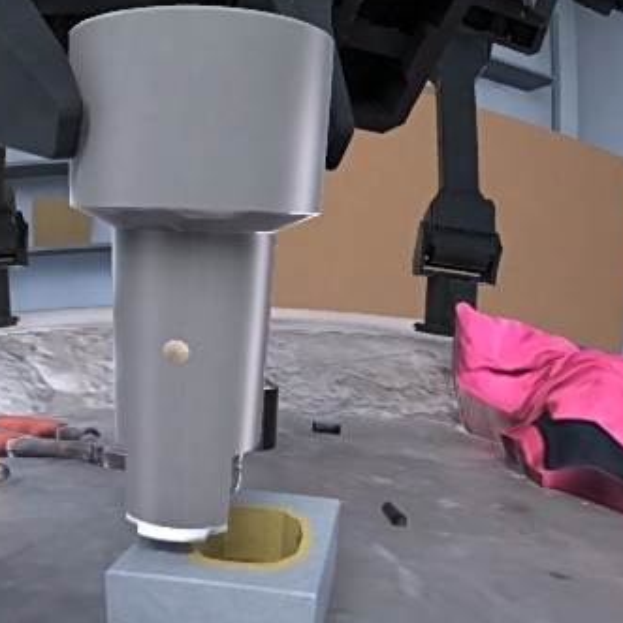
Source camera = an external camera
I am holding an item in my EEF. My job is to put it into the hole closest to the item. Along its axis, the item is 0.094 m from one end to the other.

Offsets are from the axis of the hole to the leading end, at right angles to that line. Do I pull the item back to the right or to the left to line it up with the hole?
right
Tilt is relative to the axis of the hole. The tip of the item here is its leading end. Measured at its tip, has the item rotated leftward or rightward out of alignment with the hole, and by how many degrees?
Leftward, 2°
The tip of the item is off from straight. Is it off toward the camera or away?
away
